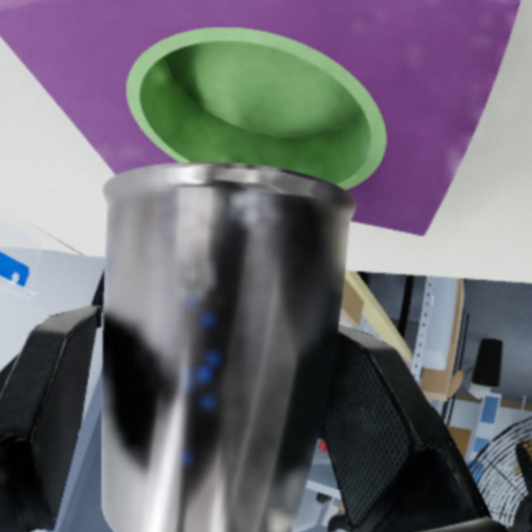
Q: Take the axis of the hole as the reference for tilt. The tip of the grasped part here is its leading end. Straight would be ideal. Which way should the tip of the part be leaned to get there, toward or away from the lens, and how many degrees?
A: Away from the lens, 12°
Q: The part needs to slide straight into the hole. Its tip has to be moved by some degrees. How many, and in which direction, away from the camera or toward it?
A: 12 degrees, away from the camera.
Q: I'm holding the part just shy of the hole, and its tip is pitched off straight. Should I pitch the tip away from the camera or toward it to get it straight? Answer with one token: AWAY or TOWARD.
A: AWAY
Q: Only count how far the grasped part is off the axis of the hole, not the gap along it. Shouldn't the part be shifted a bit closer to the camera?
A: Yes
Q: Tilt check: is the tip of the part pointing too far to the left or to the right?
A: left
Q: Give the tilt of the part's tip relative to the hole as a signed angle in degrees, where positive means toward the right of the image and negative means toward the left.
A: -13°
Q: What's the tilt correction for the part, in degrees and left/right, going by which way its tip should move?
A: 13° right
